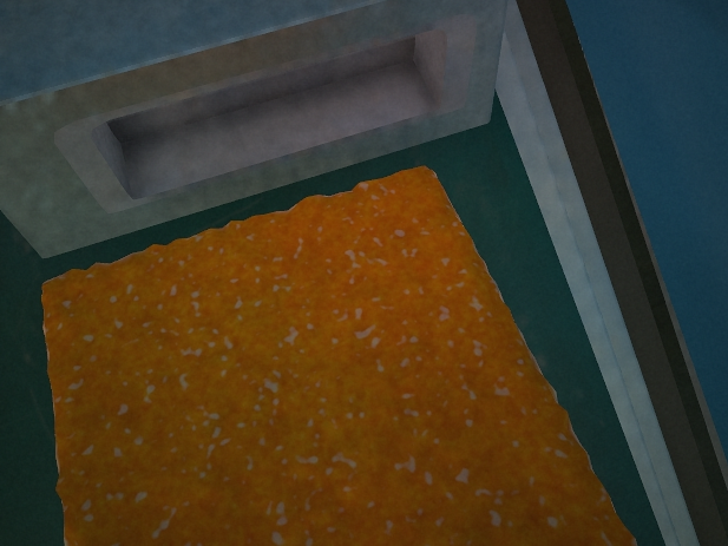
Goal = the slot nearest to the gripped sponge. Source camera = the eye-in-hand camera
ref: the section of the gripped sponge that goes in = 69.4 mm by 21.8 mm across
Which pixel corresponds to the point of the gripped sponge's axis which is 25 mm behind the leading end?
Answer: (290, 367)
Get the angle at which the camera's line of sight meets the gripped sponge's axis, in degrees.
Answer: 53°
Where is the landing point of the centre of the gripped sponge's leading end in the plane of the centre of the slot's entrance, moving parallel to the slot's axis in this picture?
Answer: (217, 134)
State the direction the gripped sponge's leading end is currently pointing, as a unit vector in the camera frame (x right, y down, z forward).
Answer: [-0.33, -0.78, 0.54]
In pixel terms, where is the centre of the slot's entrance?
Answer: (282, 116)
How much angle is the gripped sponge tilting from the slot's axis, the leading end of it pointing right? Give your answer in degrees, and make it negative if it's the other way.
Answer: 0
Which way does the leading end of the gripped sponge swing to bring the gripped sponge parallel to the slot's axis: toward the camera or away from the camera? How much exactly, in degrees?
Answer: toward, 4°
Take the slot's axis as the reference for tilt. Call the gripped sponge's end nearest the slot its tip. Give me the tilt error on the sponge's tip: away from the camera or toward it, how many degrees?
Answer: Away from the camera, 4°
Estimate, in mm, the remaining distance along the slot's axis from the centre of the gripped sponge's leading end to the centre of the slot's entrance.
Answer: 28.5 mm
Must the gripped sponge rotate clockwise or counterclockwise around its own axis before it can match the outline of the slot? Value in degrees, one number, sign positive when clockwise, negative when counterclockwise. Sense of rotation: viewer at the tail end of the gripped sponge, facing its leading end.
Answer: -1
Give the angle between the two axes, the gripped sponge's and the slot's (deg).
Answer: 4°
